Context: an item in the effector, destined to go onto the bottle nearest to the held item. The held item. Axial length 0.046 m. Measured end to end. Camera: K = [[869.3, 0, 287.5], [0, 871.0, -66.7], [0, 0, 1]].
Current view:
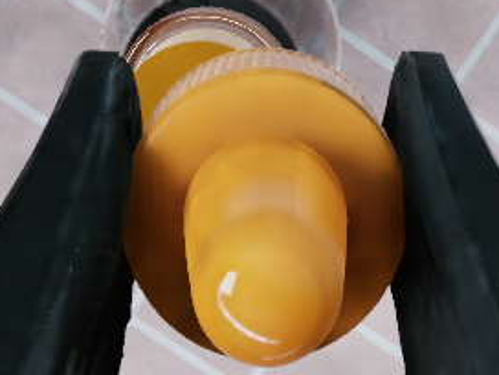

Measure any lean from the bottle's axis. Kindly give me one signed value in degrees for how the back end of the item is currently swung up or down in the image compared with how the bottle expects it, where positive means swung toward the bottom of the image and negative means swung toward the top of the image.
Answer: -5°

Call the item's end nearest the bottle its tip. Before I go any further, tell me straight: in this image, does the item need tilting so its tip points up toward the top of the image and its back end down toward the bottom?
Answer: Yes

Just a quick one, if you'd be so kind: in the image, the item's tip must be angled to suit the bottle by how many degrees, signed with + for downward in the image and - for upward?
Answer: -5°

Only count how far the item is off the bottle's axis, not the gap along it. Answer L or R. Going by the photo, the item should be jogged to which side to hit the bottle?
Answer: L

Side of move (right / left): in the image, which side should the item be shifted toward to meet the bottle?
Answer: Left

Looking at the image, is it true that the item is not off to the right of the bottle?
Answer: No
